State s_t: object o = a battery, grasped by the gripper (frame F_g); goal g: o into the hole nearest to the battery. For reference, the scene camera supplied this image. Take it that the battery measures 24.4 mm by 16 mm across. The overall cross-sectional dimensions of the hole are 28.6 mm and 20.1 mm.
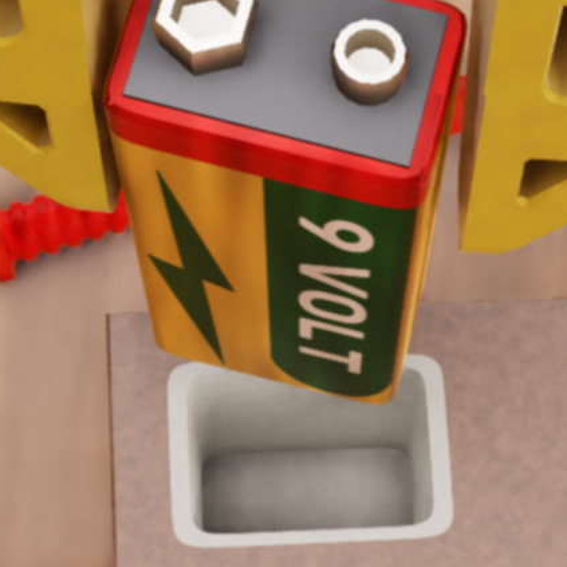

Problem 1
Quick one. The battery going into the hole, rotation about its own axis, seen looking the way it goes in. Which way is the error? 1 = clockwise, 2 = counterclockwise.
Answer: 1
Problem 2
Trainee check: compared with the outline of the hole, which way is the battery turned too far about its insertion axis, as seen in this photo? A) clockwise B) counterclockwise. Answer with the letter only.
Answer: A
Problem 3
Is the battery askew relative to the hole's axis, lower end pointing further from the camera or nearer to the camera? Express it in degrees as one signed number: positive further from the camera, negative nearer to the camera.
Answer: 1
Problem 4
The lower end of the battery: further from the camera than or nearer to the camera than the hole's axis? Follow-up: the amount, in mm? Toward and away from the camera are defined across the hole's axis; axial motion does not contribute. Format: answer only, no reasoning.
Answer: Further, 2.8 mm
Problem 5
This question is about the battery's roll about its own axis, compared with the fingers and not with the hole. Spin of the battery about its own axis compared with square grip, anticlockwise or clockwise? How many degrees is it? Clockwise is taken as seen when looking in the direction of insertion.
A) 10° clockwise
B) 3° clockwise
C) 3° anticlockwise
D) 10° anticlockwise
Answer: A
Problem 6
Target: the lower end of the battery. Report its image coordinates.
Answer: (291, 309)
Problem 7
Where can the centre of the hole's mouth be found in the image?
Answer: (310, 449)
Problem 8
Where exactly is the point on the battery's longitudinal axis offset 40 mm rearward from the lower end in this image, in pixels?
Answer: (288, 93)
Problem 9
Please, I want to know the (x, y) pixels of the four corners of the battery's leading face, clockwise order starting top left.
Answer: (191, 208), (428, 267), (392, 412), (149, 353)
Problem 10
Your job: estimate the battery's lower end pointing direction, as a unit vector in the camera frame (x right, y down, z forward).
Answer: [-0.08, 0.21, 0.97]
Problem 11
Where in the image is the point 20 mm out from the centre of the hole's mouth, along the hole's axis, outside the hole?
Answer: (311, 385)
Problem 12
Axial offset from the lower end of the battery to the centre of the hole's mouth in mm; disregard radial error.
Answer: 33.3 mm
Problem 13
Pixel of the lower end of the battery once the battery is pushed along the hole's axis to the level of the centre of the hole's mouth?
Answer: (292, 426)
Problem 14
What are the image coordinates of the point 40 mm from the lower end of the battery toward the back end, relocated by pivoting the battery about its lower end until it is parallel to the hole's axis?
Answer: (288, 88)
